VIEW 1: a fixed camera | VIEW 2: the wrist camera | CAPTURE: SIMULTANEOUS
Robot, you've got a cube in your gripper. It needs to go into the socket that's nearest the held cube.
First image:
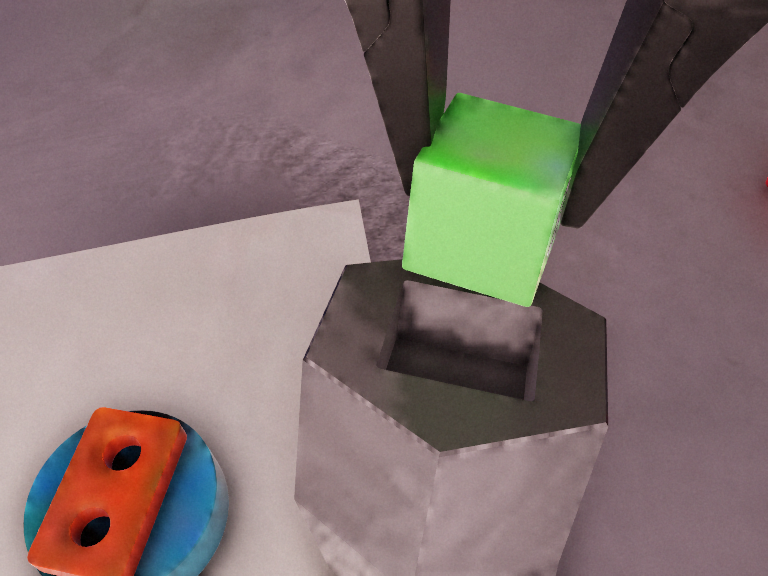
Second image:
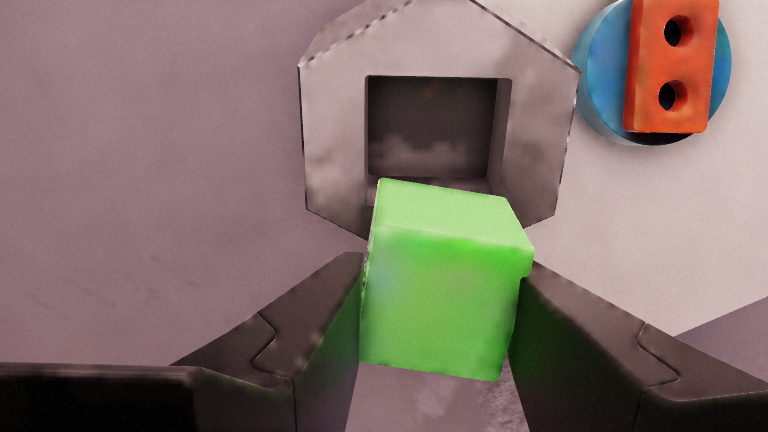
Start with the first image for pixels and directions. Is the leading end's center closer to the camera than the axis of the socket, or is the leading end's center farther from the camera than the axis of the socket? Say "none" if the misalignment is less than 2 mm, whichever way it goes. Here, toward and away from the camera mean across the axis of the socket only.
Farther

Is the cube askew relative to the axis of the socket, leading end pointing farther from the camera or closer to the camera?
Farther

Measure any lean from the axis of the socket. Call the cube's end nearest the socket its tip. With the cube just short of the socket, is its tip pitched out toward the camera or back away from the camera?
Back away from the camera

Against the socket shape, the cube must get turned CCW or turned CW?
CCW

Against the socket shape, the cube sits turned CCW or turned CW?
CW

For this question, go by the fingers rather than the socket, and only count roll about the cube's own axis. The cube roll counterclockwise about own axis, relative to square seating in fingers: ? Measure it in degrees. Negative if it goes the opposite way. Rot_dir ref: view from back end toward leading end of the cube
-8
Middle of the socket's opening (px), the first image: [464, 335]
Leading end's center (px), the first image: [482, 249]
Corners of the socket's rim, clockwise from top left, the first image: [404, 279], [543, 308], [534, 402], [374, 367]
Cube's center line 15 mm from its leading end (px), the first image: [493, 192]
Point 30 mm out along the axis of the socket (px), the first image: [491, 204]
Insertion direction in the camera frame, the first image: [-0.10, 0.81, 0.58]
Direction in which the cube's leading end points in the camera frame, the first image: [-0.07, 0.72, 0.69]
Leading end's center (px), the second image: [431, 244]
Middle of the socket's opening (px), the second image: [434, 146]
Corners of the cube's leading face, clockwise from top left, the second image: [379, 175], [507, 196], [478, 308], [360, 289]
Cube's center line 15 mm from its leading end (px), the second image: [435, 276]
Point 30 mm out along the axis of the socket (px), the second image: [444, 213]
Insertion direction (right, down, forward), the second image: [0.02, -0.48, 0.87]
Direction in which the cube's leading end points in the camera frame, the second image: [0.02, -0.36, 0.93]
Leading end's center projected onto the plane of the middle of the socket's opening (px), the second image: [429, 225]
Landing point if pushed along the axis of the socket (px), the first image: [475, 281]

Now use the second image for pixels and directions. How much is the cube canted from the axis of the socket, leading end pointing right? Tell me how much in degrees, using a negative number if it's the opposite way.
-1
